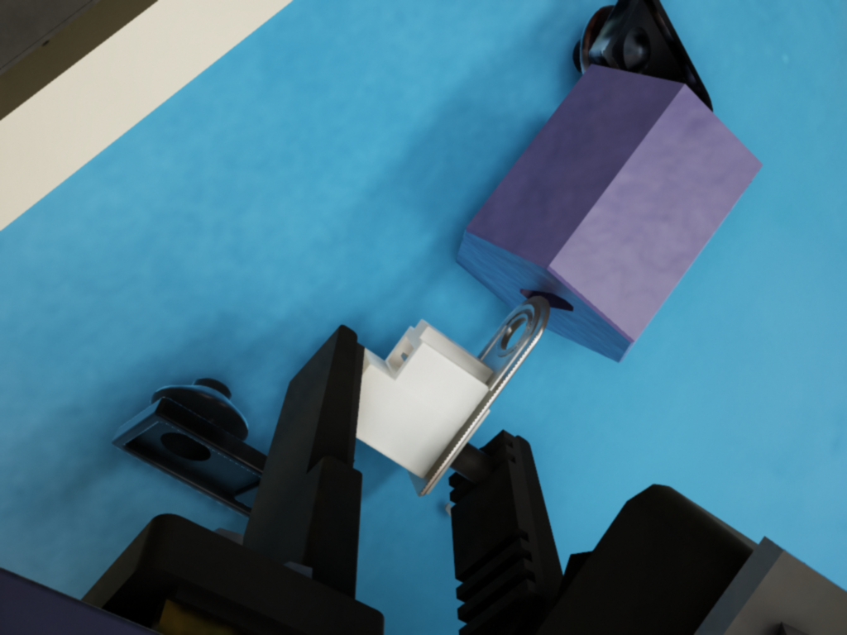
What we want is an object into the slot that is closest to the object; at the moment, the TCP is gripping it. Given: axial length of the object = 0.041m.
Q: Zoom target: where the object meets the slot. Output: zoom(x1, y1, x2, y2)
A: zoom(310, 270, 640, 600)
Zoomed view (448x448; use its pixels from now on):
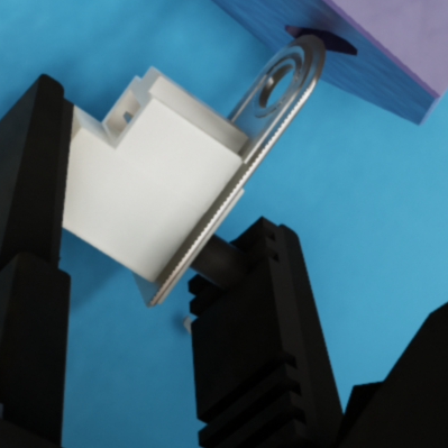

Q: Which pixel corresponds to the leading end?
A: (317, 37)

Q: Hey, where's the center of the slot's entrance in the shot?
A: (318, 39)

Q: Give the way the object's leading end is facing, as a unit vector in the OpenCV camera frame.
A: [0.59, -0.81, -0.07]

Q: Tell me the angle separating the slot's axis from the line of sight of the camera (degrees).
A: 78°

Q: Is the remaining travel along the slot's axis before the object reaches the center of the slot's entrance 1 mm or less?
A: yes

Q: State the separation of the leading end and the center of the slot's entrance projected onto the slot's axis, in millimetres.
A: 0 mm

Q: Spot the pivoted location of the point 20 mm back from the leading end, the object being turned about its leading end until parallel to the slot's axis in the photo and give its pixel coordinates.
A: (227, 158)

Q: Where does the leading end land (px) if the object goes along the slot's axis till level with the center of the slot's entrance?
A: (319, 34)

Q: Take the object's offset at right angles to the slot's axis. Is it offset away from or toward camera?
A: Toward

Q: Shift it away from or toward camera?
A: Away

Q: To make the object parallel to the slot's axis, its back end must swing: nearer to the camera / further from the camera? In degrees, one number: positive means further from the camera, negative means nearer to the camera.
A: -9

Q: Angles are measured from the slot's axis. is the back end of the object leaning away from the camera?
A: yes

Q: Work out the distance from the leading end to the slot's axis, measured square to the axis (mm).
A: 3 mm
